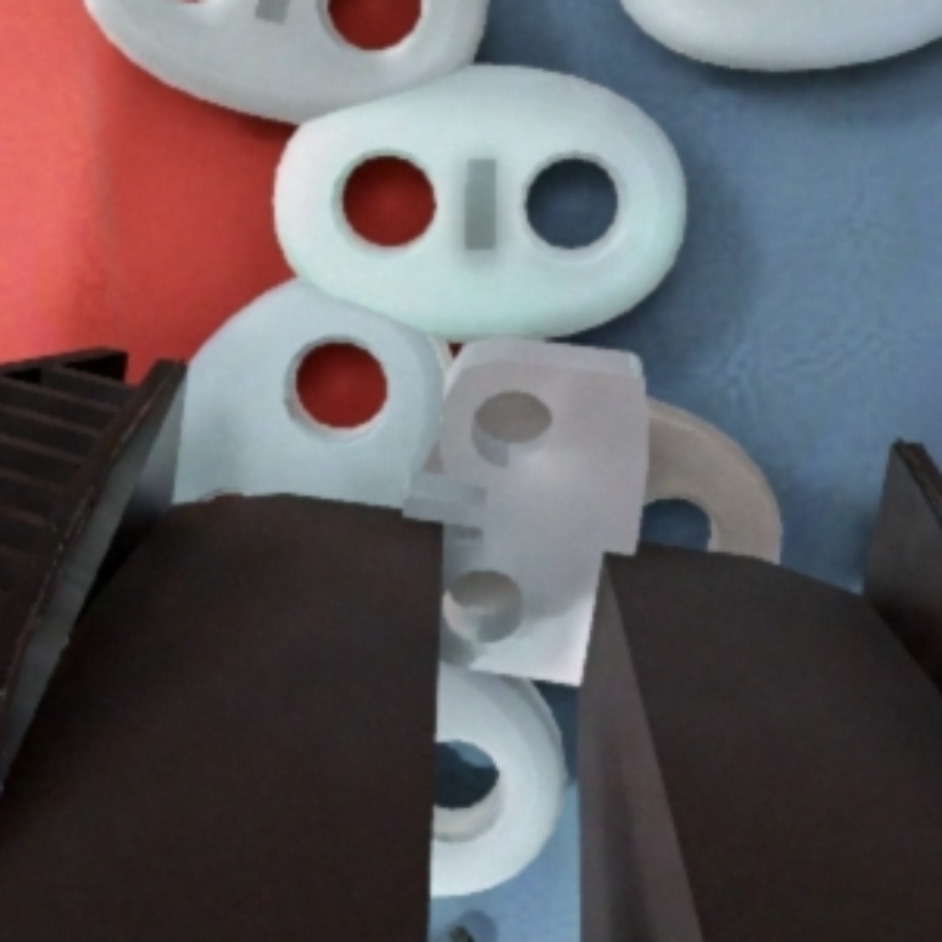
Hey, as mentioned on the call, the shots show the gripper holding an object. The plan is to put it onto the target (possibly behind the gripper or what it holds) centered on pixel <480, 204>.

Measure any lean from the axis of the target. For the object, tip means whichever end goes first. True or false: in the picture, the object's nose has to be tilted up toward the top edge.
False

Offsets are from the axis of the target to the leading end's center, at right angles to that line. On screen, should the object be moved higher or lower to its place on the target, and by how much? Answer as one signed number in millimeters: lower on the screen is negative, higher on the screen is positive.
+15.2 mm

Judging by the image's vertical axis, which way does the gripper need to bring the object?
Up

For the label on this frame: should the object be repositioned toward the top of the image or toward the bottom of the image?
Top

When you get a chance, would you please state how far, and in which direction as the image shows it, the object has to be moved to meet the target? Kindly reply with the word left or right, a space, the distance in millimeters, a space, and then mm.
left 2.1 mm
